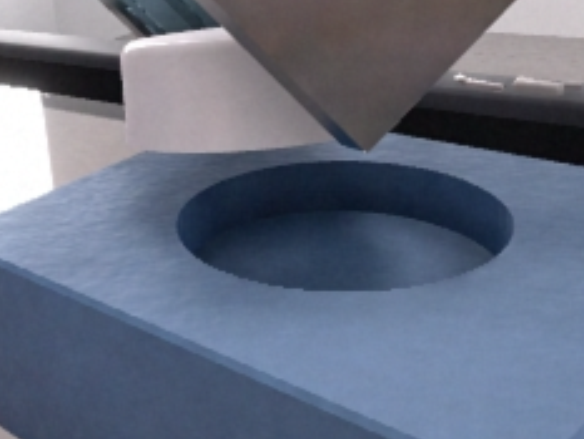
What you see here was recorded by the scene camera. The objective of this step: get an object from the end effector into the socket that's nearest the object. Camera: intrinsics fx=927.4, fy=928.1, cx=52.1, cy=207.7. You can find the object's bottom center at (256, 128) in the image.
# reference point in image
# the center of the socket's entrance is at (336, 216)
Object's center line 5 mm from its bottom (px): (253, 85)
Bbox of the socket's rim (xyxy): [176, 160, 513, 292]
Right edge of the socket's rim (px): (510, 213)
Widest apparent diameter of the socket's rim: 337 px
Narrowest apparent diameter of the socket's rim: 131 px
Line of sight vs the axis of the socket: 66°
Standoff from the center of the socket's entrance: 8 mm
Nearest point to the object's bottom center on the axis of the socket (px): (336, 148)
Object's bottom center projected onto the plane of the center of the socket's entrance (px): (259, 191)
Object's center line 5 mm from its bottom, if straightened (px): (255, 86)

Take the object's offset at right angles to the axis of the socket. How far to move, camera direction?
8 mm toward the camera.

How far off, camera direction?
8 mm too far from the camera.

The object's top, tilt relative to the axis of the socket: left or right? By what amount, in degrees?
2° left

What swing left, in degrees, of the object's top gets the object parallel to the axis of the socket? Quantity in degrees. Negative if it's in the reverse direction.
-2

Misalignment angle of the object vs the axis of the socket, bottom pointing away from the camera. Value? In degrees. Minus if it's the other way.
-10

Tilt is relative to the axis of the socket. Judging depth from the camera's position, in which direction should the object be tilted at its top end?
Toward the camera's position
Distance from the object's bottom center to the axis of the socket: 12 mm
